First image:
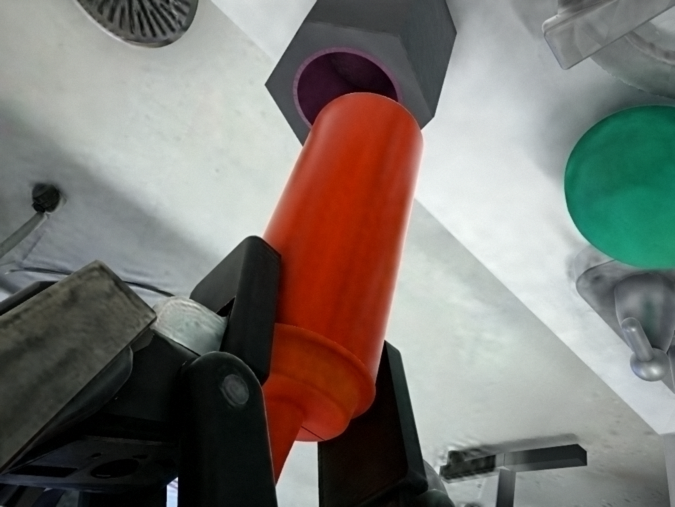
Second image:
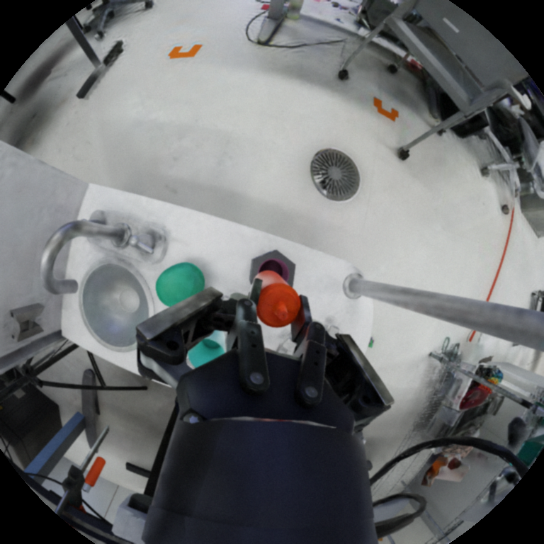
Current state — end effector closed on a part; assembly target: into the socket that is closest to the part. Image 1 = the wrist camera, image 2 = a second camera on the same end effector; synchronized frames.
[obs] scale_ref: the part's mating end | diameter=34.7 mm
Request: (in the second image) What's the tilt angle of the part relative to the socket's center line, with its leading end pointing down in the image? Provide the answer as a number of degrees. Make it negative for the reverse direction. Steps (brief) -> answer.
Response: Leading end at (267, 285)
50 mm back along its center line: (272, 295)
If it were straight, that would be at (274, 292)
The difference has a component of 3.3 px down in the image
At about 1.09 px/mm, that's 3.3 / 1.09 = 3.0 mm
Its tail end leans asin(3.0 / 50) = 3° that way, so its leading end points up in the image
Answer: -3
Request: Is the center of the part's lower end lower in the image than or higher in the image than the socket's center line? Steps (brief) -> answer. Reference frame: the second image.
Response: Leading end at (267, 285), socket at (273, 274)
Gap along the axis ≈ 27.8 mm
Pushed straight in, it lands at (265, 282)
Its miss has a component of 8.5 px down in the image
Scale that way ≈ 0.8 px/mm
Offset = 8.5 / 0.8 = 10.6 mm
Answer: lower
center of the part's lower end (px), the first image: (367, 142)
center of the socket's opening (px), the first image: (346, 101)
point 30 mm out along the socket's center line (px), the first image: (322, 153)
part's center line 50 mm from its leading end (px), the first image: (330, 257)
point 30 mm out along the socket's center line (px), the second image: (277, 276)
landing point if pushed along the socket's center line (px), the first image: (386, 93)
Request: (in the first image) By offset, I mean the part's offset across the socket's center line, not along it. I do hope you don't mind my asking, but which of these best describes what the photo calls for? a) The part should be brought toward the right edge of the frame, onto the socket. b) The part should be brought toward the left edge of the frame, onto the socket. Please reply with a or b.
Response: b
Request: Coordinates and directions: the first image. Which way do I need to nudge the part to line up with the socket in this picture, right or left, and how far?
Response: Left, 11.5 mm
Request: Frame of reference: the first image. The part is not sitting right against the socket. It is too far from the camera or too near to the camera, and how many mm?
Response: Too near to the camera, by 9.3 mm.
